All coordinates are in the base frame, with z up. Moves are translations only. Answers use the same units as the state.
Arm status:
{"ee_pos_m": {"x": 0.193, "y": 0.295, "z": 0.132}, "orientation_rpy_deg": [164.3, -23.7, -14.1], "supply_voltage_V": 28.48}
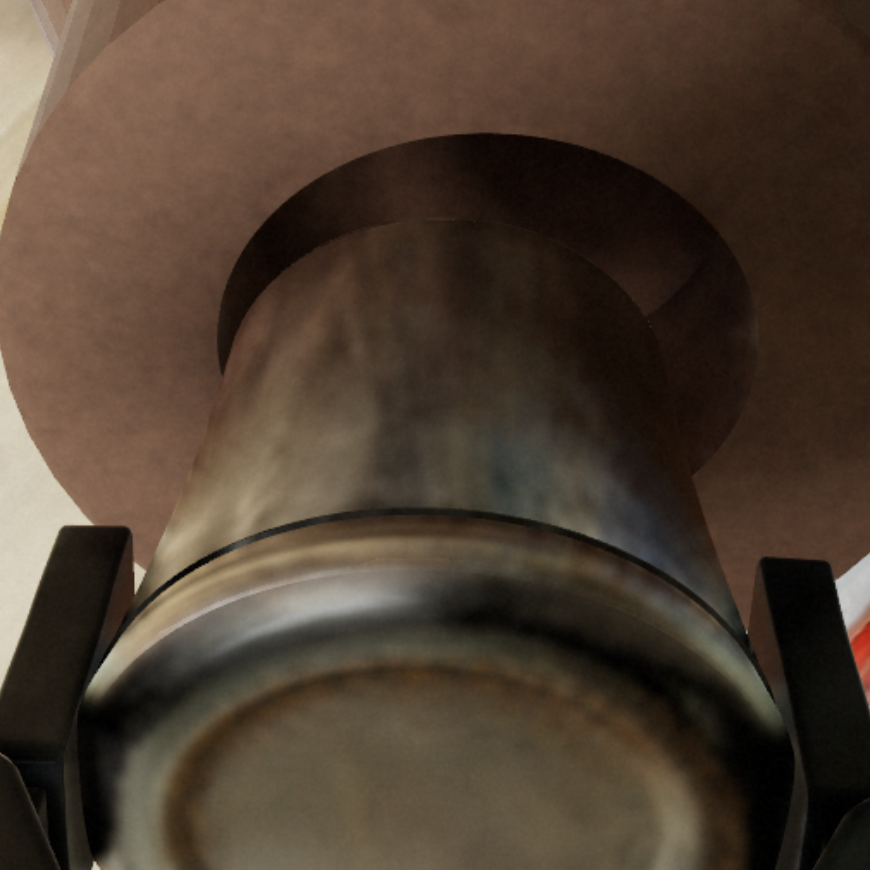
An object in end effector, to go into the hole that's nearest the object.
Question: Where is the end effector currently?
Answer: {"x": 0.193, "y": 0.295, "z": 0.132}
